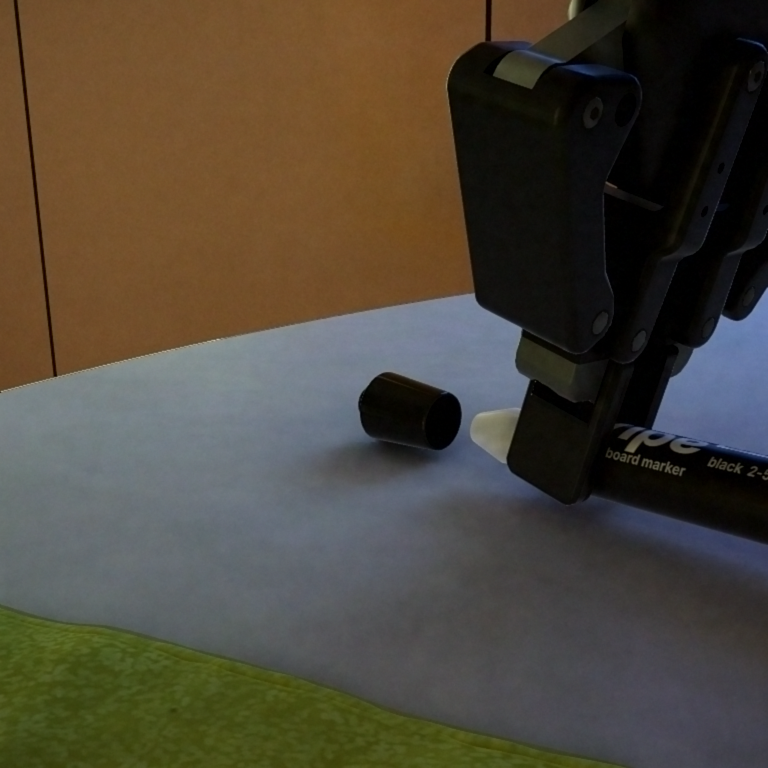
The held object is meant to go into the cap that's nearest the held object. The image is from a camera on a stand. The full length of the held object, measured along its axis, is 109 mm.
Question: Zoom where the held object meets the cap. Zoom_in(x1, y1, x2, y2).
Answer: zoom_in(370, 330, 530, 490)
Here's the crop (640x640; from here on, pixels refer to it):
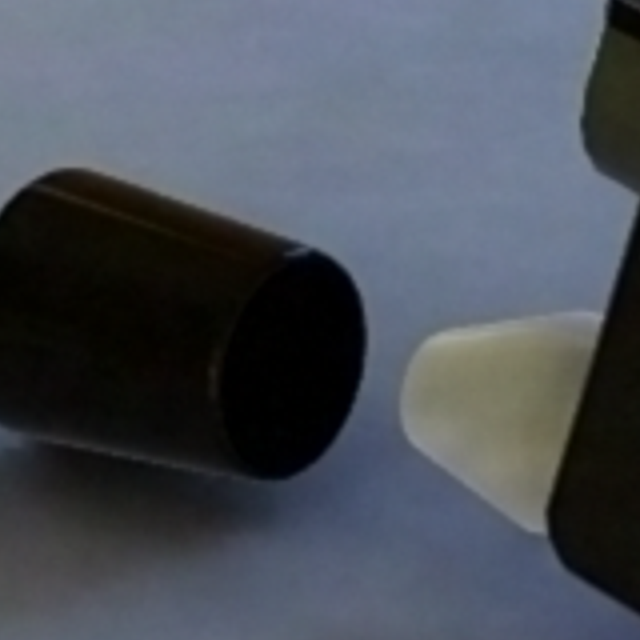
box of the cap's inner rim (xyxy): [221, 262, 360, 470]
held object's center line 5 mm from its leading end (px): (500, 406)
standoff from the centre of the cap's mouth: 15.7 mm

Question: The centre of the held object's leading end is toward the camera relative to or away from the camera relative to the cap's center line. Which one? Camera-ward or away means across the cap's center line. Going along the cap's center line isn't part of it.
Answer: toward

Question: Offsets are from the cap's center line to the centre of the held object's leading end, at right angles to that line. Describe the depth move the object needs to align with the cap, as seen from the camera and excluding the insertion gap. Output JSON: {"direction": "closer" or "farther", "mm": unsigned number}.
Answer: {"direction": "farther", "mm": 4.4}
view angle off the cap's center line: 52°
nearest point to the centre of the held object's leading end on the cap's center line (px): (473, 417)
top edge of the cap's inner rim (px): (320, 263)
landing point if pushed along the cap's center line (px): (257, 341)
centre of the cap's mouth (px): (292, 367)

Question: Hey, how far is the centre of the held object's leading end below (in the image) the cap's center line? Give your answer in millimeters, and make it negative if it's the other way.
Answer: -1.1

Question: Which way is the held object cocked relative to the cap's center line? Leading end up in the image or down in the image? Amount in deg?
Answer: down, 1°
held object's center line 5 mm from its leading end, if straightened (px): (500, 407)
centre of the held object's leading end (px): (439, 391)
